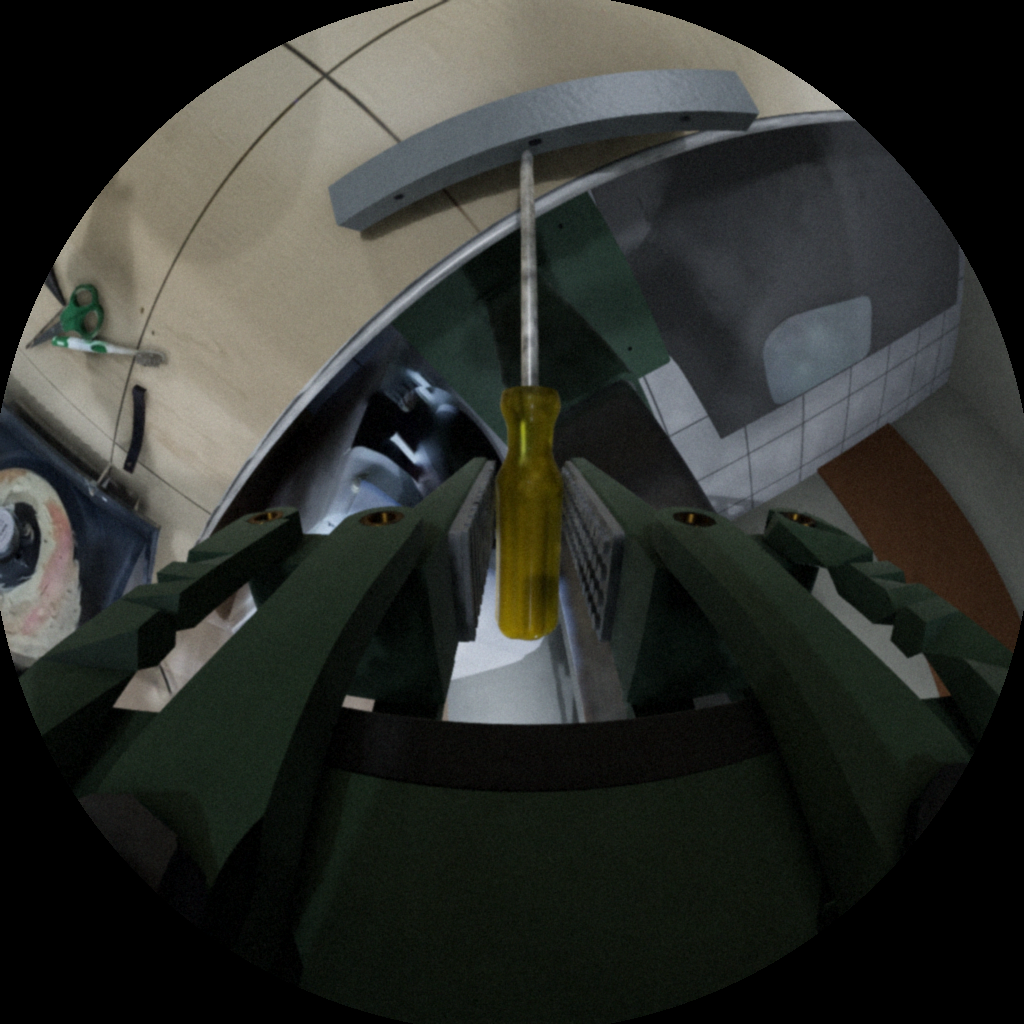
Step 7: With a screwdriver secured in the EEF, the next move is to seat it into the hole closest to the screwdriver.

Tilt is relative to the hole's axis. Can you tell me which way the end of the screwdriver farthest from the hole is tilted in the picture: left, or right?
Left
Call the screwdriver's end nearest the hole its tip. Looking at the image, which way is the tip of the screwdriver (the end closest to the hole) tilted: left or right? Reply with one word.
right
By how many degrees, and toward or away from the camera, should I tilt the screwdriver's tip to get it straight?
22 degrees, toward the camera.
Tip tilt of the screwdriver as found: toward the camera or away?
As found, the tip is tilted 22° away from the camera.
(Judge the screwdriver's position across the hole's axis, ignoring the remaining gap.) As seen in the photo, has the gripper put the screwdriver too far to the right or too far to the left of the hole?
It has put it too far to the left.
